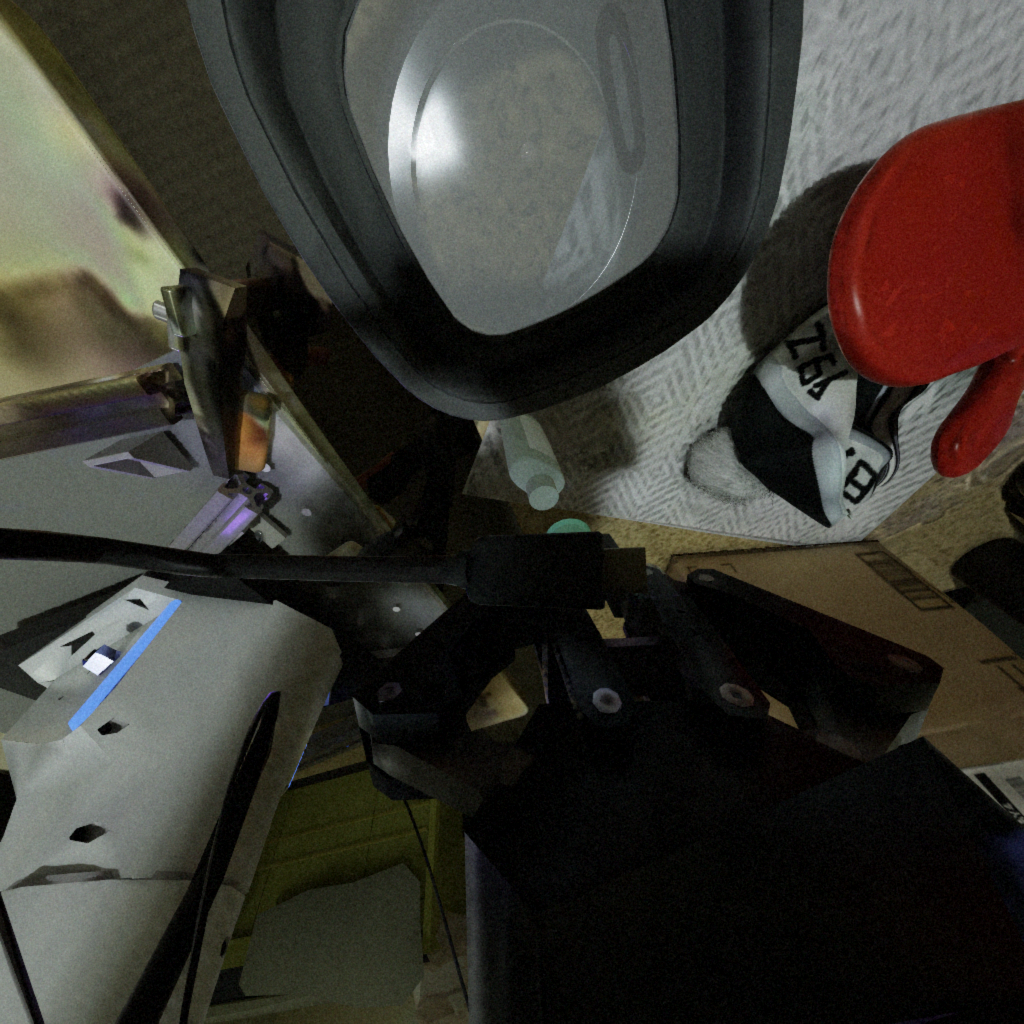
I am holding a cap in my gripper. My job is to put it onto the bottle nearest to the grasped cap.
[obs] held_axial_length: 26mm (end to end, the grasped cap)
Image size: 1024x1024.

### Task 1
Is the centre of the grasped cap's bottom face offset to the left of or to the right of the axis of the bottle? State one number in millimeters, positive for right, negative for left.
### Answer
+6
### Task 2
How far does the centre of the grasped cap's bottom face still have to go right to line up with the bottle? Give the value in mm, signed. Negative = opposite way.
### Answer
-6
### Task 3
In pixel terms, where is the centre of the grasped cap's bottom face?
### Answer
(567, 535)
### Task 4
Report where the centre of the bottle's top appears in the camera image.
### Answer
(543, 498)
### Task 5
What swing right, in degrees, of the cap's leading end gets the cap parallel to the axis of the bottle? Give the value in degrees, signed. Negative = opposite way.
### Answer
-3
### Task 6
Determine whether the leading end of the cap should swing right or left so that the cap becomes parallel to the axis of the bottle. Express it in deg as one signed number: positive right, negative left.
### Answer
-3
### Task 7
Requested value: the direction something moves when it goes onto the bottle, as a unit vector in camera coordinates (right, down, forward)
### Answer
[-0.11, -0.61, 0.79]
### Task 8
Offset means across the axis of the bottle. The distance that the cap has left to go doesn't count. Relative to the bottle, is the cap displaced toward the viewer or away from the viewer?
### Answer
Toward the viewer
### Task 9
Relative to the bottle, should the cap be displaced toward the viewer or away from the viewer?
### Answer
Away from the viewer
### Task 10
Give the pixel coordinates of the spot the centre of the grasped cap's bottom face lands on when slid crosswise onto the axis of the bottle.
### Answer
(557, 541)
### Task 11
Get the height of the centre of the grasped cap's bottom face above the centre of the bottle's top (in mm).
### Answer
37
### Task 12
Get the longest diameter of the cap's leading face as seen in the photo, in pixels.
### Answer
46
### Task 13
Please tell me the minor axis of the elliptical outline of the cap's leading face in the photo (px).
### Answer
33
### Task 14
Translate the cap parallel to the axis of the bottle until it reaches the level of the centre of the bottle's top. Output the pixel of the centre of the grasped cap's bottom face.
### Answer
(552, 492)
